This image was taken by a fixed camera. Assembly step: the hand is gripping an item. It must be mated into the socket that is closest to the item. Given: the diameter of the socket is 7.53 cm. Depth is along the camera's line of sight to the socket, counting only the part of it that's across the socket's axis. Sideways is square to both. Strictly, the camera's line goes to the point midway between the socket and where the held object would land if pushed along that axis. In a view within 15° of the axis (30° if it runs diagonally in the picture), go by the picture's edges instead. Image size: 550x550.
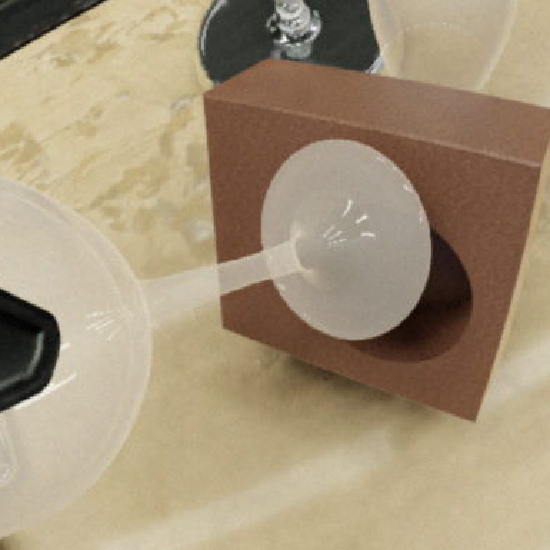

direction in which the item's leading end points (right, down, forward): [0.72, -0.13, 0.68]

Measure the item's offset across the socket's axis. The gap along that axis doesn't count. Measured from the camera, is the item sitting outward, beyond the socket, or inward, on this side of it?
Inward

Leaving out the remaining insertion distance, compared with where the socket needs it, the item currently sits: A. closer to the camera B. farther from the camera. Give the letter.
A
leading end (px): [342, 240]
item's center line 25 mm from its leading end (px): [299, 254]
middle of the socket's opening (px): [381, 289]
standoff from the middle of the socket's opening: 16.3 mm

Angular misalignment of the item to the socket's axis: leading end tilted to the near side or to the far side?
far side

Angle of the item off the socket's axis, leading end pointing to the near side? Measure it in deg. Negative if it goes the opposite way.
-10
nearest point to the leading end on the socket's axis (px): [365, 312]

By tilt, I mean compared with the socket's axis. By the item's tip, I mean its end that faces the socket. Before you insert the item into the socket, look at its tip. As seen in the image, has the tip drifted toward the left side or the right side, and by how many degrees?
The right side, 17 degrees
